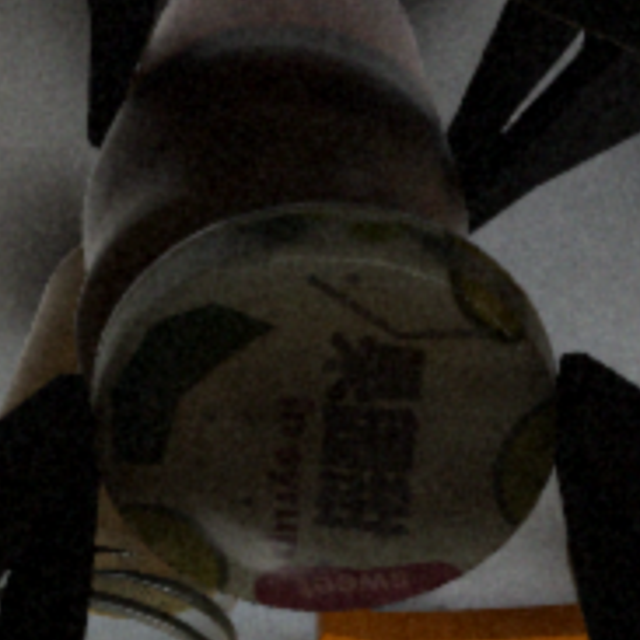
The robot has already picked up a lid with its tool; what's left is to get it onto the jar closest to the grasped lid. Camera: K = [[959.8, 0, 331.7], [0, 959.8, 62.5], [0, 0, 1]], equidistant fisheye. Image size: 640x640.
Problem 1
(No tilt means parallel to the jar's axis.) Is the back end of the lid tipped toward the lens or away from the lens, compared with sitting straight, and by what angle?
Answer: Toward the lens, 7°

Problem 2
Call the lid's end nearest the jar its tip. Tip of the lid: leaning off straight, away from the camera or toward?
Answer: Away

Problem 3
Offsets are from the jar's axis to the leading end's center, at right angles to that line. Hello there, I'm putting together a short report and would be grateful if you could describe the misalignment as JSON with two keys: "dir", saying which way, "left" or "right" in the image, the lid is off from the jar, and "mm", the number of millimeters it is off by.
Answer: {"dir": "right", "mm": 7}
